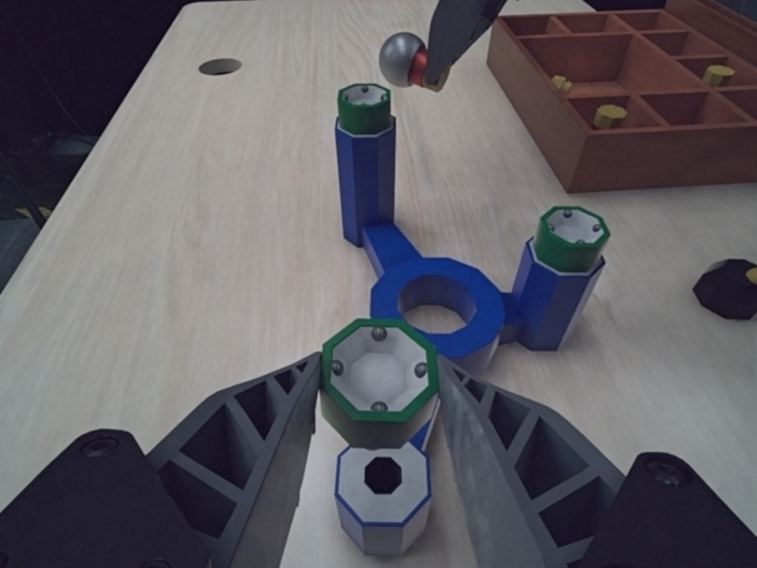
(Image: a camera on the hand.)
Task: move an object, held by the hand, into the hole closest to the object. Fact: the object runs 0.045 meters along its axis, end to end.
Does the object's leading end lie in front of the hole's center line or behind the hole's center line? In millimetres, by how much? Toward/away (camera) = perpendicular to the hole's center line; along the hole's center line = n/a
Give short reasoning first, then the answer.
Leading end at (372, 436), hole at (382, 475)
Gap along the axis ≈ 33.1 mm
Pushed straight in, it lands at (373, 475)
Its miss has a component of 0.5 px toward the viewer
Scale that way ≈ 2.66 px/mm
Offset = 0.5 / 2.66 = 0.2 mm
Answer: 0.2 mm in front
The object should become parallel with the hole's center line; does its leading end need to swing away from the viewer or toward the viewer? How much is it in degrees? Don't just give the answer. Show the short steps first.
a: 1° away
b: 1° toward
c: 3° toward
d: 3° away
Leading end at (372, 436)
30 mm back along its center line: (376, 393)
If it were straight, that would be at (370, 388)
The difference has a component of 4.5 px toward the viewer
At about 3.15 px/mm, that's 4.5 / 3.15 = 1.4 mm
Its back end leans asin(1.4 / 30) = 3° that way, so its leading end points away from the viewer
Answer: c
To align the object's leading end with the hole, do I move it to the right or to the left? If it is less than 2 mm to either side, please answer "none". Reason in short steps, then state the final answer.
Leading end at (372, 436), hole at (382, 475)
Gap along the axis ≈ 33.1 mm
Pushed straight in, it lands at (373, 475)
Its miss has a component of 9.0 px to the left
Scale that way ≈ 2.63 px/mm
Offset = 9.0 / 2.63 = 3.4 mm
Answer: right
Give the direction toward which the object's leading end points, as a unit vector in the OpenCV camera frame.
[-0.05, 0.65, 0.76]
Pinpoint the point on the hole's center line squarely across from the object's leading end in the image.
(382, 435)
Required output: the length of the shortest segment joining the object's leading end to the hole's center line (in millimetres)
3.4
